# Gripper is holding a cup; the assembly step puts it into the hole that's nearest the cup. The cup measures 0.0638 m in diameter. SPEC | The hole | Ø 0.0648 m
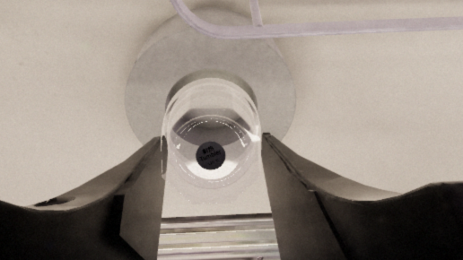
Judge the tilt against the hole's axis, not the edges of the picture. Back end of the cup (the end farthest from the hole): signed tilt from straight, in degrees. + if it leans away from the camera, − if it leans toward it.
-23°
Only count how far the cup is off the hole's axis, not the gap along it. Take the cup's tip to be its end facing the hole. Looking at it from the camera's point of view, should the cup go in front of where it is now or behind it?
front
